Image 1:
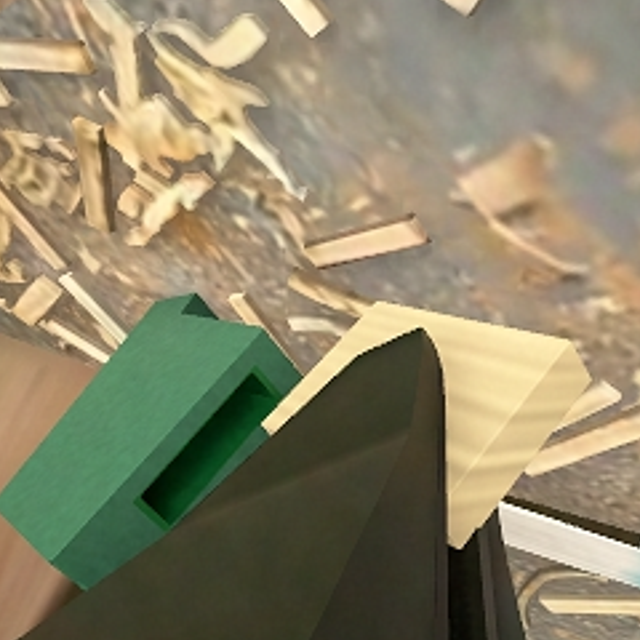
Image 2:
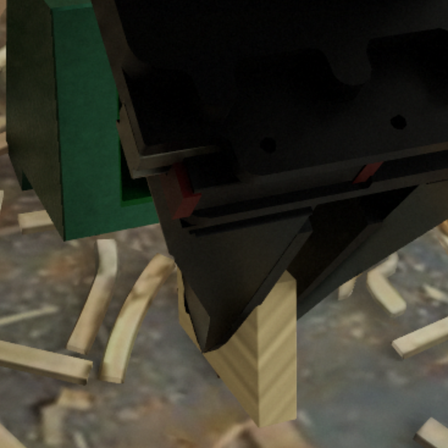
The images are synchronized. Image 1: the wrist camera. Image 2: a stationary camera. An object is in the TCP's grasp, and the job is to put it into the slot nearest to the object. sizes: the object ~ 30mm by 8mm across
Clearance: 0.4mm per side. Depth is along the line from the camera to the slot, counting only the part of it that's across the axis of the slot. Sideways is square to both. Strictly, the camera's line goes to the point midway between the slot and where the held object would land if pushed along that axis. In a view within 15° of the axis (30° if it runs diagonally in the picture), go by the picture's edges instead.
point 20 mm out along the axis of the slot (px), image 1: (268, 470)
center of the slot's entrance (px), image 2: (138, 136)
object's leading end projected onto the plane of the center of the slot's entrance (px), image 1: (263, 359)
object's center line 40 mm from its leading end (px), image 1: (496, 434)
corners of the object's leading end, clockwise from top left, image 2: (173, 196), (209, 189), (213, 316), (178, 323)
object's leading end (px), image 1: (333, 375)
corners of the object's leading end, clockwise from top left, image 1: (377, 299), (399, 331), (287, 454), (260, 423)
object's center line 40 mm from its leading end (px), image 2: (268, 345)
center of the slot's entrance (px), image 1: (212, 446)
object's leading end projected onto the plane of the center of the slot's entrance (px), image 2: (158, 208)
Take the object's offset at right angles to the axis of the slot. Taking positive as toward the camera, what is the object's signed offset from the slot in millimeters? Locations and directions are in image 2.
-18 mm
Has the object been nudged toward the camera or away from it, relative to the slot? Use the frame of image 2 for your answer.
Away from it
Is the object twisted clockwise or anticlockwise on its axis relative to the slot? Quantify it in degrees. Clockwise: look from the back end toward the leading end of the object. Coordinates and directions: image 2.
0°
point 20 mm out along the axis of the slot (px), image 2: (169, 177)
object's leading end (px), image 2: (193, 257)
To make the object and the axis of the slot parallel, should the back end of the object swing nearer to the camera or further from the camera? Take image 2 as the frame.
further
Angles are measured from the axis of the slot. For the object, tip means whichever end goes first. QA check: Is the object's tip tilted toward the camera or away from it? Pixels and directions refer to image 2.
The tip is tilted 4° away from the camera.
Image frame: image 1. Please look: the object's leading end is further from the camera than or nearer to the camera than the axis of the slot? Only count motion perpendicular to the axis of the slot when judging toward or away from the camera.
further
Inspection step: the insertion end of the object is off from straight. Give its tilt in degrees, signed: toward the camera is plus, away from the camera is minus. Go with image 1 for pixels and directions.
-2°
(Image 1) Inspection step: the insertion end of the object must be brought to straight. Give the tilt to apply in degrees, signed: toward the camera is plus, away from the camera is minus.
2°
